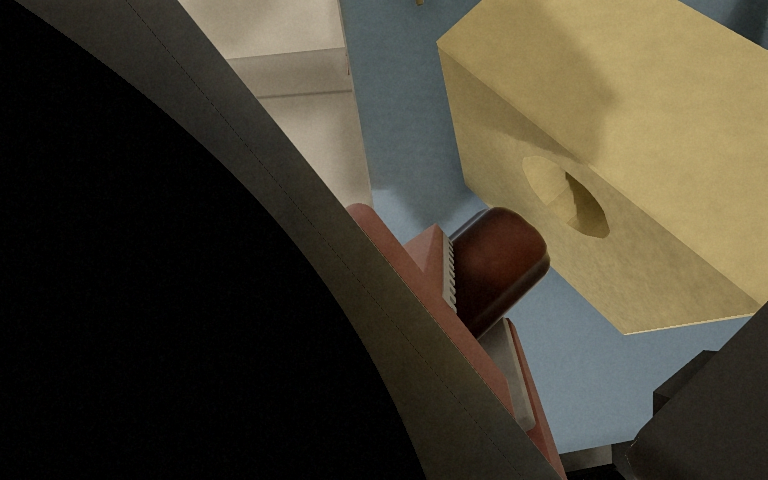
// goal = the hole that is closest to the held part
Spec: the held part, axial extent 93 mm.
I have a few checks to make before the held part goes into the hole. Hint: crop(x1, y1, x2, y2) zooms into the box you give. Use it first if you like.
crop(420, 90, 630, 300)
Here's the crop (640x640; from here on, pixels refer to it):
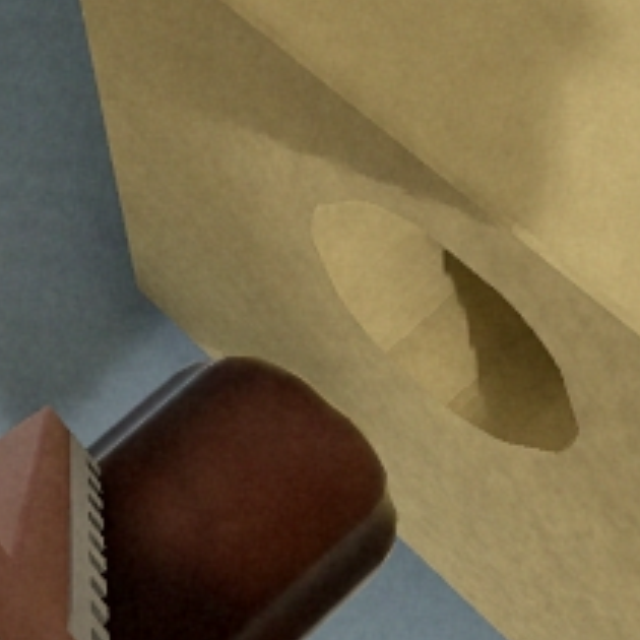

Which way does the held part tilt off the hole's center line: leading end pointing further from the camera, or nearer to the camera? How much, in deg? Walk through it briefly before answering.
If it were straight, the held part would be seen about 77° from end-on
It's seen about 66° from end-on
Its rear end leans 77 - 66 = 11° nearer to the camera, so its leading end points further from the camera
Final answer: further, 11°
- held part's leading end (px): (312, 436)
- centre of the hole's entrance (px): (435, 327)
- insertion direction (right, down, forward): [0.75, -0.67, -0.02]
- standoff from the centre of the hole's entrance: 14.8 mm
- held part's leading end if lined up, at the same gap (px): (316, 433)
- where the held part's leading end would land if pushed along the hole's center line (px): (429, 332)
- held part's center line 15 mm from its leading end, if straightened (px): (194, 540)
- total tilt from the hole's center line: 11°
